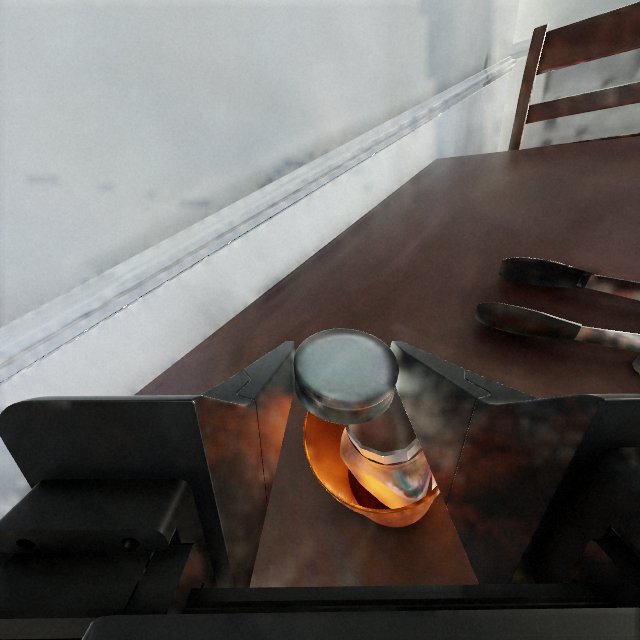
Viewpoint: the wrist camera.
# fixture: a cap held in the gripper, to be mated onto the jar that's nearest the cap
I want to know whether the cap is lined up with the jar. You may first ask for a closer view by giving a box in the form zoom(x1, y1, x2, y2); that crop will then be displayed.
zoom(220, 240, 470, 490)
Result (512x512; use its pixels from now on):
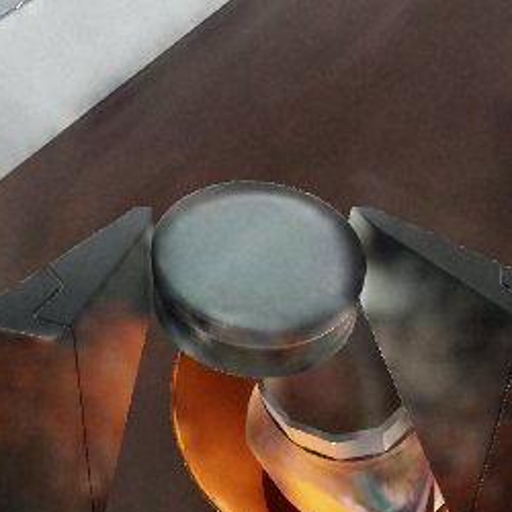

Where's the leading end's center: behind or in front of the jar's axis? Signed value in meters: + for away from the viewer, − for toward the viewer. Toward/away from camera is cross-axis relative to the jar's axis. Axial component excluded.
0.0091

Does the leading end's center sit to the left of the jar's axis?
yes

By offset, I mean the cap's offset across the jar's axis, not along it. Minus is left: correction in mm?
12.3 mm

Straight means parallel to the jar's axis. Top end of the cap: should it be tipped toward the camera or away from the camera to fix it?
toward

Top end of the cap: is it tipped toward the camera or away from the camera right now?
away

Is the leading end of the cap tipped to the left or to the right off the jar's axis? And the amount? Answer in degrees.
17° left

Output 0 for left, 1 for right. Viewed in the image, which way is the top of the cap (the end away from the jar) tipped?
1

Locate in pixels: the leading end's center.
(252, 287)

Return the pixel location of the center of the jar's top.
(334, 353)

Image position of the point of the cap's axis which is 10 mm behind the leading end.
(256, 252)

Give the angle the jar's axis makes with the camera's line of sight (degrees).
27

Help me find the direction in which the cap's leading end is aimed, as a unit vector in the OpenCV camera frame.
[-0.01, 0.83, 0.56]

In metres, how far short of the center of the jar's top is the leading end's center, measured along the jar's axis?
0.0179 m

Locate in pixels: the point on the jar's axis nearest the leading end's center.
(324, 309)

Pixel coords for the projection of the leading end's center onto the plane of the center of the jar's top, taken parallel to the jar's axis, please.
(269, 331)

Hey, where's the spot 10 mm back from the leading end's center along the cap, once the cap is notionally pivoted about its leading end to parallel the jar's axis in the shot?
(242, 259)

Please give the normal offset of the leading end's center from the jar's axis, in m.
0.0154
